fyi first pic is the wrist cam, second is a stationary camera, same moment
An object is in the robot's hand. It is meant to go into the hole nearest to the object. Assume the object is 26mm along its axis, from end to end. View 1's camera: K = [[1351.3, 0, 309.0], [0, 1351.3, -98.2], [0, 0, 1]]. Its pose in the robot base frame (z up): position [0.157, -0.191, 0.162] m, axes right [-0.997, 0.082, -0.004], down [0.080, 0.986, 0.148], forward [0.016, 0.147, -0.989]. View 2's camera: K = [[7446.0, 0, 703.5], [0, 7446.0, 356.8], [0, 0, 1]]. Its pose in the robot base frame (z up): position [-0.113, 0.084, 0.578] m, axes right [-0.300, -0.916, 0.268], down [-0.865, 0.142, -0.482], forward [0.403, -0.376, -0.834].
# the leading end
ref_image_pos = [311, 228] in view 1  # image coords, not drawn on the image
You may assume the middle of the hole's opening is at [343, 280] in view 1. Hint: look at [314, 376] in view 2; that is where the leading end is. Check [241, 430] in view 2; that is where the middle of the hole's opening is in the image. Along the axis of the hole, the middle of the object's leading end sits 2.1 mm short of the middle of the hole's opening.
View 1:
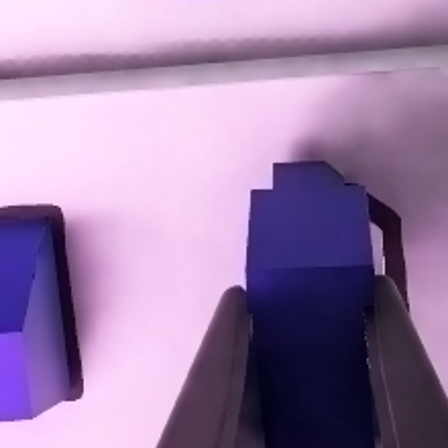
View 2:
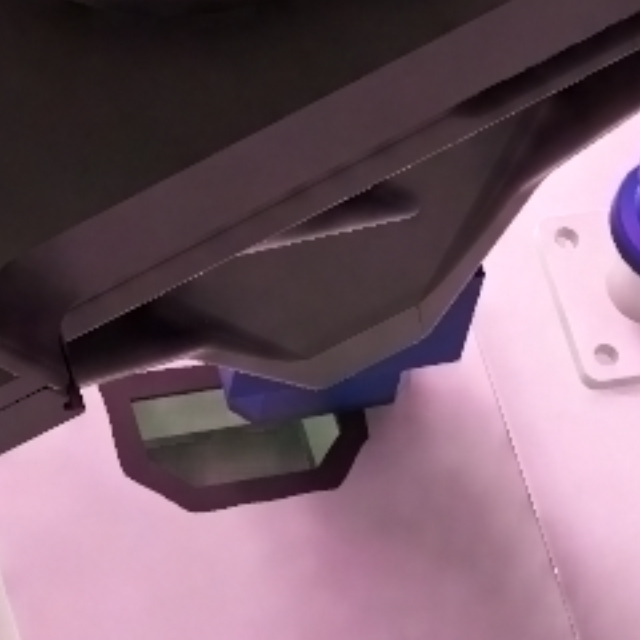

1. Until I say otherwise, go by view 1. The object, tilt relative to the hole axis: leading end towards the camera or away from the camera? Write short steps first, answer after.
If it were straight, the object would be seen about 22° from end-on
It's seen about 29° from end-on
Its rear end leans 29 - 22 = 7° away from the camera, so its leading end points towards the camera
=> Towards

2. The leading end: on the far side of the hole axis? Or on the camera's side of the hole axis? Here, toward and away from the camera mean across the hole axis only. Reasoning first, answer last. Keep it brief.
View 1: leading end at [311, 228], hole at [343, 280]
View 2: leading end at [314, 376], hole at [241, 430]
Let g be the gap along the axis, d the offset away from view 1's camera, and s the offset to the right in view 1
s ≈ -3.6 mm
In view 1 it looks -5.7 mm out along the axis: 0.41 g + 0.91 d + 0.02 s = -5.7
In view 2 it looks 7.1 mm out along the axis: 0.52 g - 0.48 d - 0.71 s = 7.1
Solving: g = 2.1 mm, d = -7.1 mm
=> Camera's side

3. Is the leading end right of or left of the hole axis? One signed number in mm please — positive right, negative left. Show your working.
Leading end at [311, 228], hole at [343, 280]
Gap along the axis ≈ 2.1 mm
Pushed straight in, it lands at [311, 221]
Its miss has a component of 31.4 px left
Scale that way ≈ 8.75 px/mm
Offset = 31.4 / 8.75 = 3.6 mm
=> -3.6
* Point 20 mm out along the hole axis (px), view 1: [348, 365]
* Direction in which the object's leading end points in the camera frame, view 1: [-0.01, -0.26, 0.97]
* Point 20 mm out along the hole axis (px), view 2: [291, 320]
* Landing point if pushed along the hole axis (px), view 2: [309, 387]

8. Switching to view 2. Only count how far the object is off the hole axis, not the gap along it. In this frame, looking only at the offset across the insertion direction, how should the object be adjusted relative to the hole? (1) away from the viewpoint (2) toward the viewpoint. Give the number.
2

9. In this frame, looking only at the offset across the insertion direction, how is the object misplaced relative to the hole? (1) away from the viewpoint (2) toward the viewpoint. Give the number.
1
